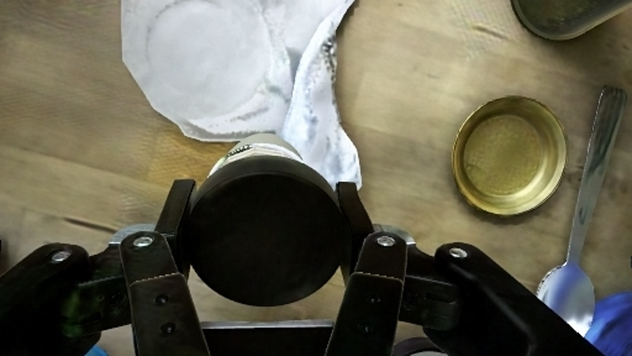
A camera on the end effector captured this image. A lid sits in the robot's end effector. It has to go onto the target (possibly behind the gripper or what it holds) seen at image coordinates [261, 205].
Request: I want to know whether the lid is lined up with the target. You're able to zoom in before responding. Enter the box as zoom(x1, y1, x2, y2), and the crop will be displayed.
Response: zoom(170, 100, 400, 330)
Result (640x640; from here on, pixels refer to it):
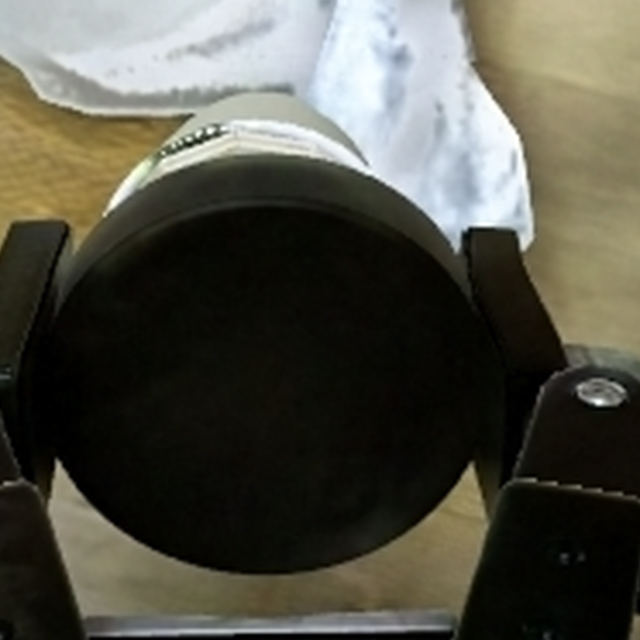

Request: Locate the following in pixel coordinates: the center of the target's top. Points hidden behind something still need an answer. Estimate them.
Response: x=253, y=292

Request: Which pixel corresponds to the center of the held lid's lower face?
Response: x=268, y=342

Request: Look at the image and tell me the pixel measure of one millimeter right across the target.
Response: 7.0

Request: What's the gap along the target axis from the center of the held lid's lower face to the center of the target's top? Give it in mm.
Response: Unclear when looking along the axis: roughly 17 to 38 mm. A look from the side would help.

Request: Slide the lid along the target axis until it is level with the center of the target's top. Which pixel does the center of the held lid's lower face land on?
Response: x=267, y=294

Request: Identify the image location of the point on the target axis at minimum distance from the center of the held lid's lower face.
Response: x=252, y=340

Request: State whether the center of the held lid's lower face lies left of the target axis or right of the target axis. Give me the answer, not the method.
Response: Right

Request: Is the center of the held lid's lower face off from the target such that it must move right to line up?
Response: No

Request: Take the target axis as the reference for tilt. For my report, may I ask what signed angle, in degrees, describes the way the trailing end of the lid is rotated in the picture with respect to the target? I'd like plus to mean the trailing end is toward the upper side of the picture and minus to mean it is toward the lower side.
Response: -17°

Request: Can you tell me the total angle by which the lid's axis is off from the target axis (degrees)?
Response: 17
